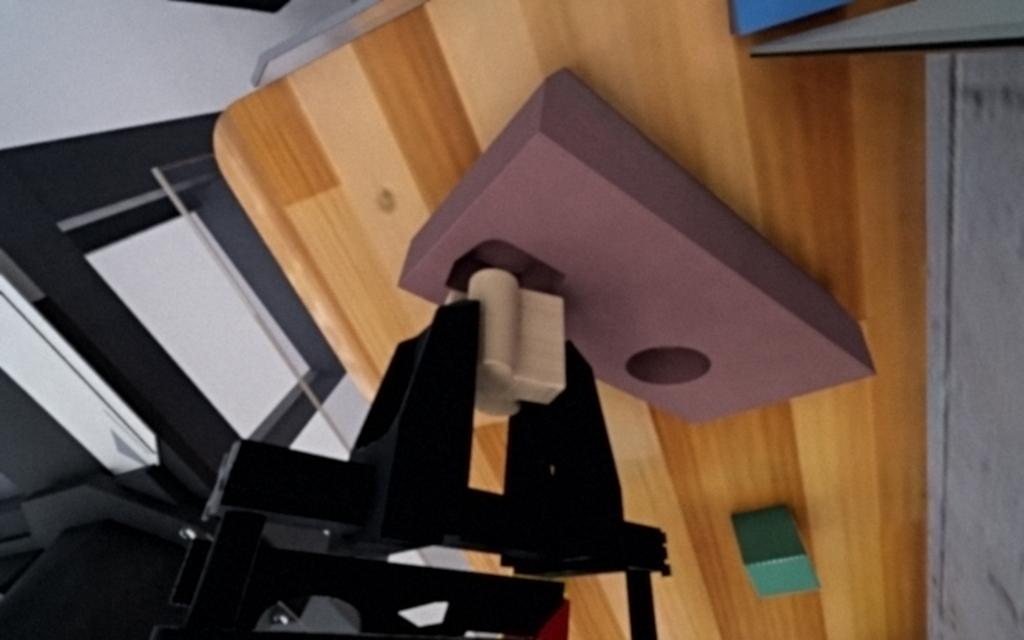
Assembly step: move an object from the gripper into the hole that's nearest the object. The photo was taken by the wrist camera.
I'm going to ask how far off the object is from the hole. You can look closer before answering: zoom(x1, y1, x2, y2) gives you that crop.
zoom(360, 170, 620, 430)
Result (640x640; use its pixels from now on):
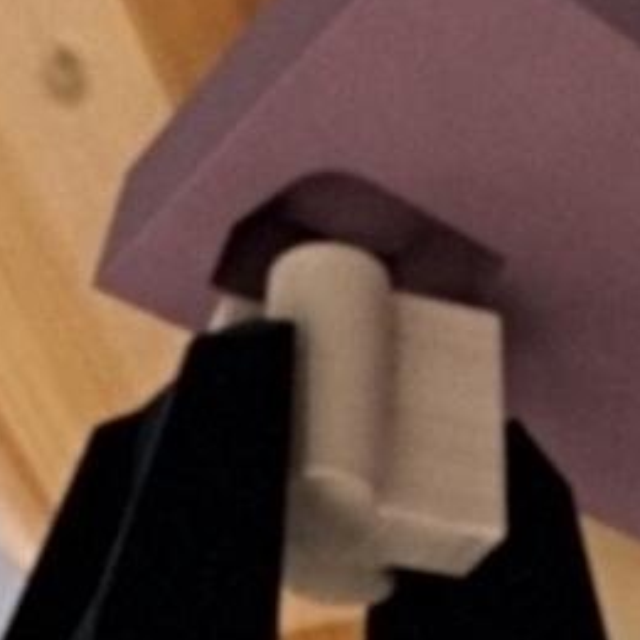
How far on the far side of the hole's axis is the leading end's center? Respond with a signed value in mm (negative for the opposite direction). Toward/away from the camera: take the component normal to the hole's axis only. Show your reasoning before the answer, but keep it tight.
Leading end at [344, 333], hole at [351, 272]
Gap along the axis ≈ 9.7 mm
Pushed straight in, it lands at [354, 263]
Its miss has a component of 8.5 px nearer to the camera
Scale that way ≈ 5.31 px/mm
Offset = 8.5 / 5.31 = 1.6 mm
=> -1.6
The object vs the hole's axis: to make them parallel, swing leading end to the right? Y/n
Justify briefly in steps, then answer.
Leading end at [344, 333]
20 mm back along its center line: [333, 495]
If it were straight, that would be at [319, 494]
The difference has a component of 14.8 px to the right
At about 9.9 px/mm, that's 14.8 / 9.9 = 1.5 mm
Its rear end leans asin(1.5 / 20) = 4° that way, so its leading end points to the left
=> yes
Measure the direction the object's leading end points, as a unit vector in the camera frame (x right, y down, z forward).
[0.04, -0.84, 0.54]
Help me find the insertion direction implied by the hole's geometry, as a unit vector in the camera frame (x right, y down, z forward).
[0.11, -0.83, 0.54]
